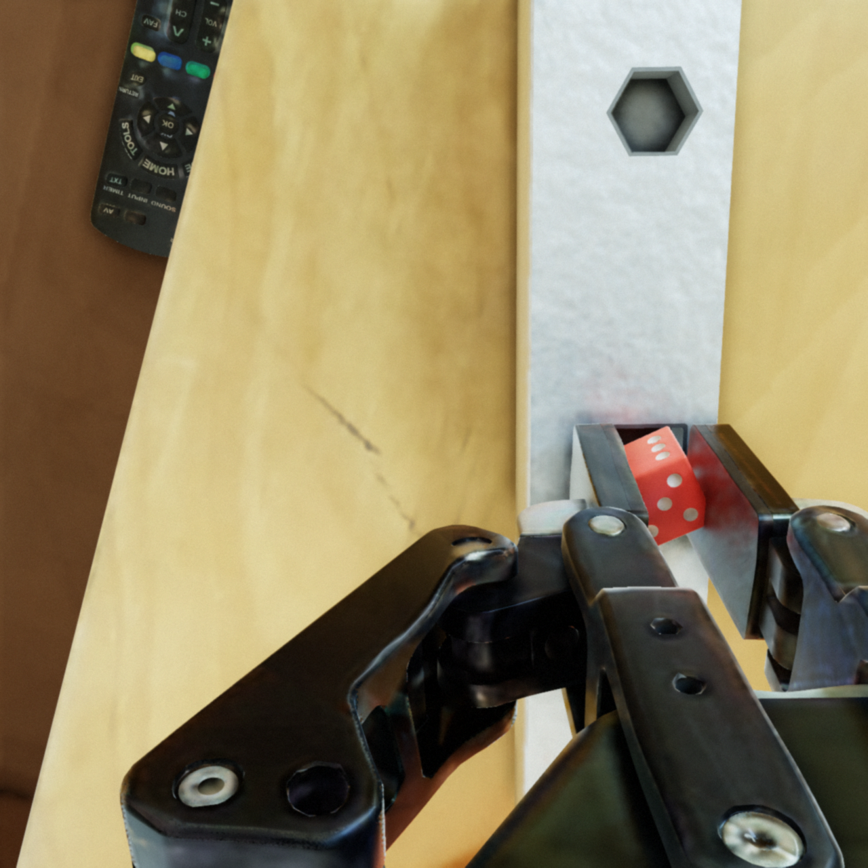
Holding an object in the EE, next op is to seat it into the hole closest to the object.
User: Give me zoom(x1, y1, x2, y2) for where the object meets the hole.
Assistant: zoom(570, 410, 710, 550)
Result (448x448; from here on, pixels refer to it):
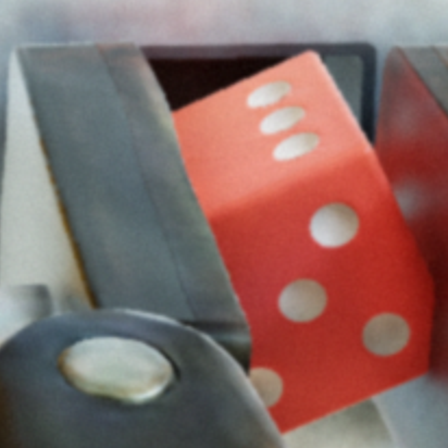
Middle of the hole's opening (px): (227, 183)
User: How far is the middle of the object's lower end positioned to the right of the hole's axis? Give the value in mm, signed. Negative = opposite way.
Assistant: 0.3
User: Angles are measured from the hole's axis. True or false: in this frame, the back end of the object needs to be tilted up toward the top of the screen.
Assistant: True
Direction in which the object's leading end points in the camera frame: [0.03, -0.38, 0.93]
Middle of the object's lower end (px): (245, 197)
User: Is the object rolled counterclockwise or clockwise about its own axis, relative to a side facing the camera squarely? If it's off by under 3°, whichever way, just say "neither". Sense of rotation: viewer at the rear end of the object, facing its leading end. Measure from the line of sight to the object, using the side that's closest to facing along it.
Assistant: neither
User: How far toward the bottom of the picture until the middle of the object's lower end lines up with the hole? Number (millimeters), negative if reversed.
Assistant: 0.0
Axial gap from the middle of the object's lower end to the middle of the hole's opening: 3.1 mm
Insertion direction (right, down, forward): [0.00, -0.23, 0.97]
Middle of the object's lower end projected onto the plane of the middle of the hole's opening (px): (233, 183)
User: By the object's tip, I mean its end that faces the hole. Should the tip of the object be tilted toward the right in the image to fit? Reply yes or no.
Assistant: no
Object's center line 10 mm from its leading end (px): (280, 273)
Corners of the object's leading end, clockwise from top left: (83, 149), (313, 44), (406, 246), (181, 344)
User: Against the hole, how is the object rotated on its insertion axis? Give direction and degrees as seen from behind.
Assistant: Anticlockwise 26.7°
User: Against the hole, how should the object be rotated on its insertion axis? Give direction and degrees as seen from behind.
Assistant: Clockwise 26.7°
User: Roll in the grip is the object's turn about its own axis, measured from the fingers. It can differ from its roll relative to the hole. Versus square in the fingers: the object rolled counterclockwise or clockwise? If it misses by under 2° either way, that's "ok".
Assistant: Counterclockwise
